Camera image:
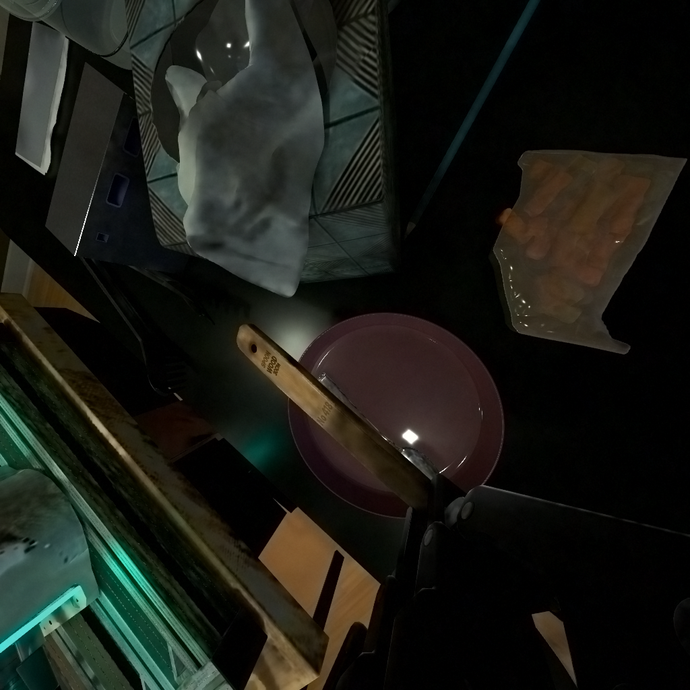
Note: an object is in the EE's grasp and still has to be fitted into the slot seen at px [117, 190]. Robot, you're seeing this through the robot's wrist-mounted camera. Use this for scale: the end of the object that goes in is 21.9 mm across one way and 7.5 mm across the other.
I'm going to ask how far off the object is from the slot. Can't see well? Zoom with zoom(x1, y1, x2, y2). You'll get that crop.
zoom(0, 140, 370, 510)
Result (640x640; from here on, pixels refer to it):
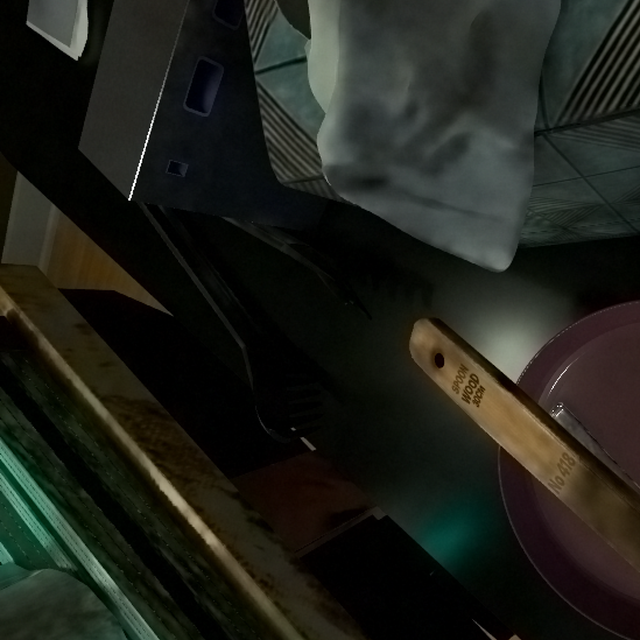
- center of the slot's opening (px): [203, 87]
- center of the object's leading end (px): [417, 331]
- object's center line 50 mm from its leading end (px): [491, 400]
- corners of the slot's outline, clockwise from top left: [199, 57], [223, 69], [207, 114], [184, 106]
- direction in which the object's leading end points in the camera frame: [-0.74, -0.54, 0.39]
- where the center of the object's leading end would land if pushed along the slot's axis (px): [199, 129]
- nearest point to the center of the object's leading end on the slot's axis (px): [434, 294]

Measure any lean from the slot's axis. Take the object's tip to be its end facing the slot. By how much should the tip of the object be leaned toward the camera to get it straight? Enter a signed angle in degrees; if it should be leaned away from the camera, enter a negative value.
15°

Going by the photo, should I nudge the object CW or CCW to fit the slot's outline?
Nudge it 9° CW.

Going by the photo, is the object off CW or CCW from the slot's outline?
It's off 9° CCW.

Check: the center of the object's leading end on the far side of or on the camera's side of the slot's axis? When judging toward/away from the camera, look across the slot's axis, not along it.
far side

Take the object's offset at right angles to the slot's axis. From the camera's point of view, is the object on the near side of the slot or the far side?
The far side.

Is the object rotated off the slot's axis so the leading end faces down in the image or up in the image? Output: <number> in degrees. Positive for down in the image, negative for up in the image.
+1
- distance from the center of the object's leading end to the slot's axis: 20 mm
